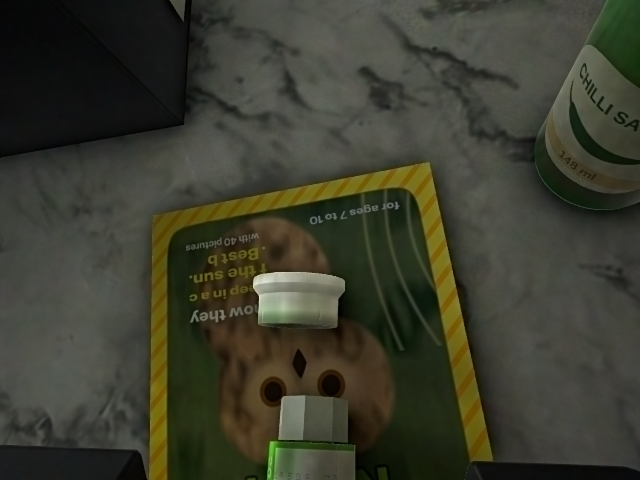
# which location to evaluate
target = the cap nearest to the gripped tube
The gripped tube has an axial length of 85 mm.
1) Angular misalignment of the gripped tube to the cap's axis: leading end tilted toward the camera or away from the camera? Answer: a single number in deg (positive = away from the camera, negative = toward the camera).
10.9
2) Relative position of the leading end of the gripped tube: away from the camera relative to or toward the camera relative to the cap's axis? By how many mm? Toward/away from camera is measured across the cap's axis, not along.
Hard to tell from this view: somewhere between 3.0 mm toward and 20.0 mm away. A closer look or another angle would help.
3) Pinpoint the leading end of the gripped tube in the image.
[314, 399]
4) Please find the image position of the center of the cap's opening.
[297, 326]
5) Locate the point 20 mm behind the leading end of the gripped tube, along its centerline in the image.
[311, 463]
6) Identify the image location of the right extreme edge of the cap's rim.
[332, 327]
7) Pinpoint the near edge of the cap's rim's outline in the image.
[296, 323]
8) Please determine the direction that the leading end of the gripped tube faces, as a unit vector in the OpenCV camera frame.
[0.04, -0.90, 0.44]
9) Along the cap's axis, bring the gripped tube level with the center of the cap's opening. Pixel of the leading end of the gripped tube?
[316, 326]
